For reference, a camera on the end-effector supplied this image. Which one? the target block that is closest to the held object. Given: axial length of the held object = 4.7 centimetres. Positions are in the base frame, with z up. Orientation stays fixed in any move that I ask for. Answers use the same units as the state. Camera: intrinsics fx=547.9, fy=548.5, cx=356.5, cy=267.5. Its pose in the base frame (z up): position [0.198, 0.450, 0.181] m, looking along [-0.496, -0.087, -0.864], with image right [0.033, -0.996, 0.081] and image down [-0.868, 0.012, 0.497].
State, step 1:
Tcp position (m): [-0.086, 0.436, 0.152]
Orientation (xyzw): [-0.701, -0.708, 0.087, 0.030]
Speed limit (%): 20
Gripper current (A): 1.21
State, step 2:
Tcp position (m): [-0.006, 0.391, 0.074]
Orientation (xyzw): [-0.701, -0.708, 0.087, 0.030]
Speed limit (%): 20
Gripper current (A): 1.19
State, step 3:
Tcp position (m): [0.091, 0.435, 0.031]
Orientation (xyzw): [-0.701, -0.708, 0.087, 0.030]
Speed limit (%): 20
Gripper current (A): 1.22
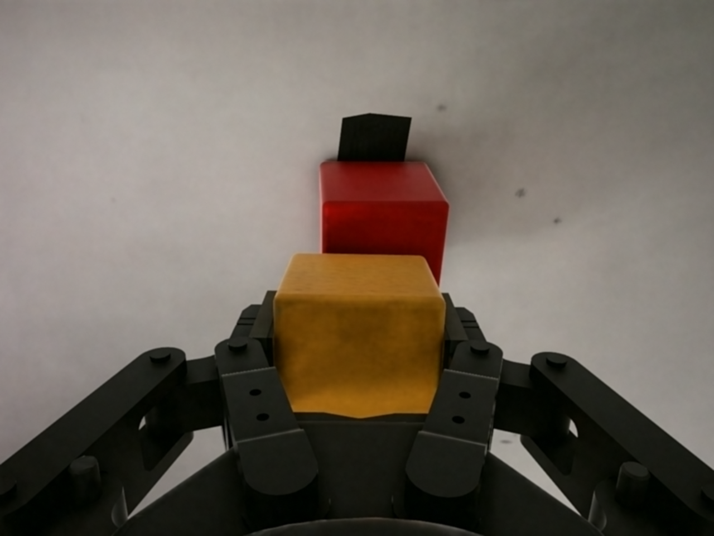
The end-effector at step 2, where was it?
[-0.006, 0.391, 0.074]
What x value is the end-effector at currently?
0.091
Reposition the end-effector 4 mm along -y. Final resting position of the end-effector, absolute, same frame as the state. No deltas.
[0.091, 0.431, 0.031]
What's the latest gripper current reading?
1.22 A
